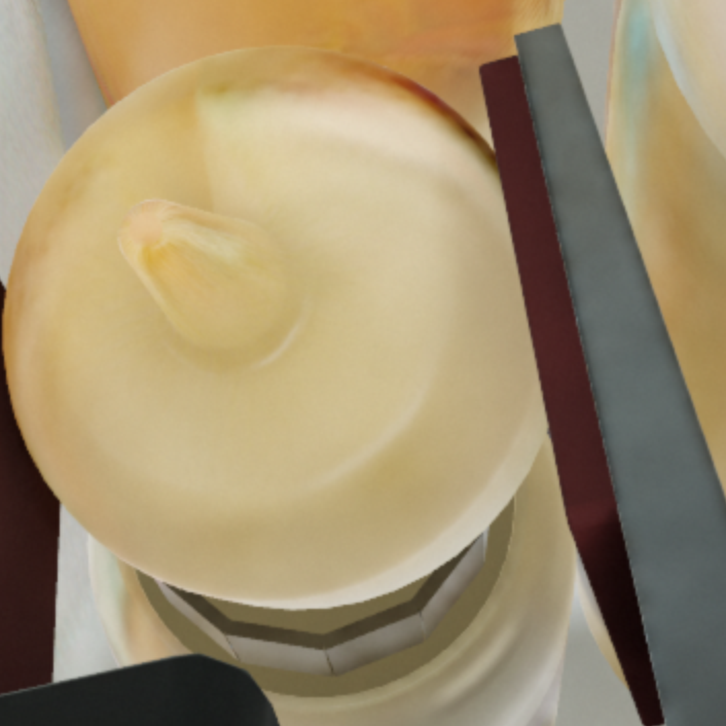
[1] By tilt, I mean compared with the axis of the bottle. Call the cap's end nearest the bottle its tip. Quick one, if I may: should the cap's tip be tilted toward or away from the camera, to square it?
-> Toward
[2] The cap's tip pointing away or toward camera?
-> away
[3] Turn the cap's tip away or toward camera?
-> toward
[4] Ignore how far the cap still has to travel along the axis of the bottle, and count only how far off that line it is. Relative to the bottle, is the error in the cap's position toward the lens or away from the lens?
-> Toward the lens
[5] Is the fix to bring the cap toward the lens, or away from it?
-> Away from the lens, 1.4 mm.
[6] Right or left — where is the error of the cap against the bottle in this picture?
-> Right
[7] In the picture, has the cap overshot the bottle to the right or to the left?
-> It has overshot to the right.
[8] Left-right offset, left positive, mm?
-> -2.8 mm
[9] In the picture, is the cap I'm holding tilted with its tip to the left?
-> No
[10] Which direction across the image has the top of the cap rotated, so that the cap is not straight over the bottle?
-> Left
